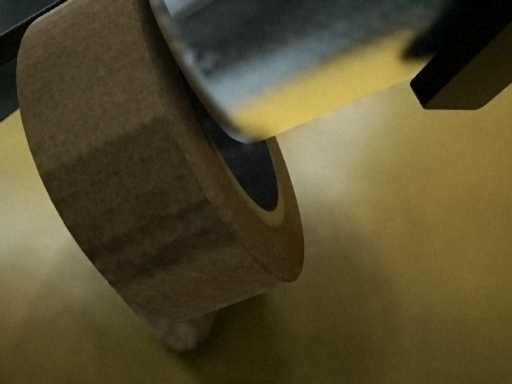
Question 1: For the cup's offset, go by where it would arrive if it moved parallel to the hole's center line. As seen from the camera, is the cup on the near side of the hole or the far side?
near
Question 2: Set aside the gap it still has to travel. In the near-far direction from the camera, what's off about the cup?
It's too near the camera.
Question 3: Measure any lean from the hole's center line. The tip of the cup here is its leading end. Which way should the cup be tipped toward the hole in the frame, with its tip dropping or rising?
rising
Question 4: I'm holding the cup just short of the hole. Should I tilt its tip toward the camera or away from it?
Away from the camera.
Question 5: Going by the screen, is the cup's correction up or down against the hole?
The correction is down on the screen.
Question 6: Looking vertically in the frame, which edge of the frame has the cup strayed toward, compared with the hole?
The top edge
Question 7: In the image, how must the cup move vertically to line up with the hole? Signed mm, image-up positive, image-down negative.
-19.3 mm
